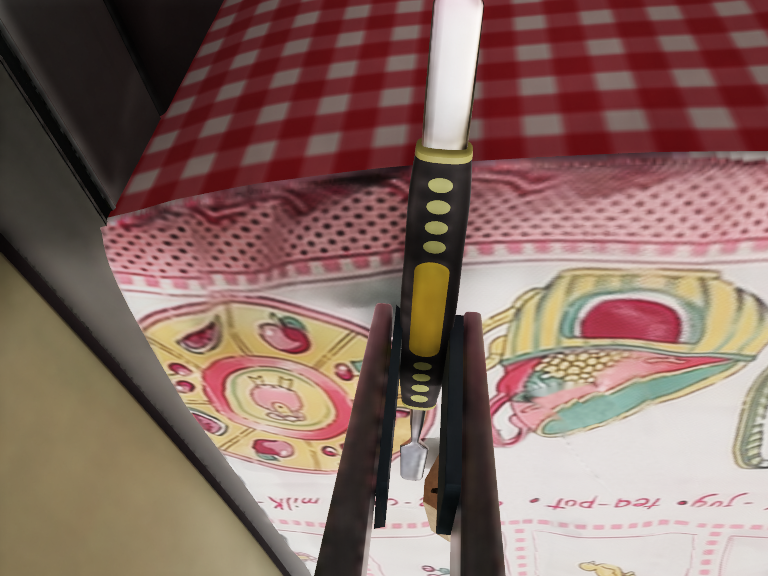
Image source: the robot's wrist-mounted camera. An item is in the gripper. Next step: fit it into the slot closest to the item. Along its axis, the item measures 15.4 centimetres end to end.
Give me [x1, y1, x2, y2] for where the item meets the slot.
[350, 410, 490, 550]
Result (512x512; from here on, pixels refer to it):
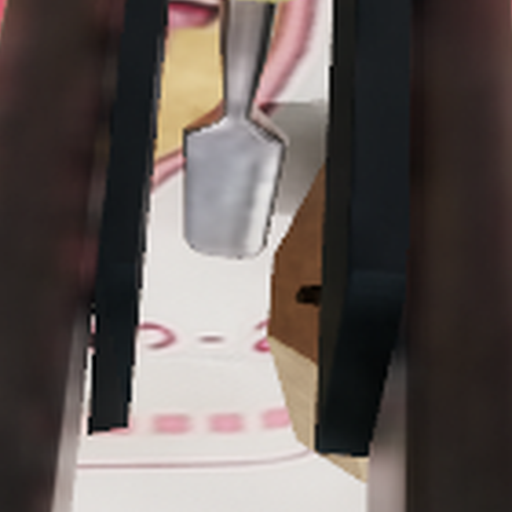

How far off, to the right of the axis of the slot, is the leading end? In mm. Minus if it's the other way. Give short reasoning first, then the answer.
Leading end at (223, 256), slot at (342, 296)
Gap along the axis ≈ 11.6 mm
Pushed straight in, it lands at (241, 317)
Its miss has a component of 102.6 px left
Scale that way ≈ 11.0 px/mm
Offset = 102.6 / 11.0 = 9.3 mm
Answer: -9.3

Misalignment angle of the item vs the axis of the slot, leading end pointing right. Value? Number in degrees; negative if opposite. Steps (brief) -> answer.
Leading end at (223, 256)
30 mm back along its center line: (241, 78)
If it were straight, that would be at (168, 75)
The difference has a component of 69.3 px right
At about 12.8 px/mm, that's 69.3 / 12.8 = 5.4 mm
Its rear end leans asin(5.4 / 30) = 10° that way, so its leading end points left
Answer: -10

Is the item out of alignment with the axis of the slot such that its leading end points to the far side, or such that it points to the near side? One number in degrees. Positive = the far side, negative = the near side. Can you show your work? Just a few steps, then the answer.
Leading end at (223, 256)
30 mm back along its center line: (241, 78)
If it were straight, that would be at (168, 75)
The difference has a component of 18.4 px to the near side
At about 11.08 px/mm, that's 18.4 / 11.08 = 1.7 mm
Its rear end leans asin(1.7 / 30) = 3° that way, so its leading end points to the far side
Answer: +3

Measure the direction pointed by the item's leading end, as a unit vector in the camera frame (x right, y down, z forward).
[-0.02, 0.68, 0.73]

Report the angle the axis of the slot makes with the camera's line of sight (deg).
27°

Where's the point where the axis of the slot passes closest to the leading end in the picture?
(328, 235)
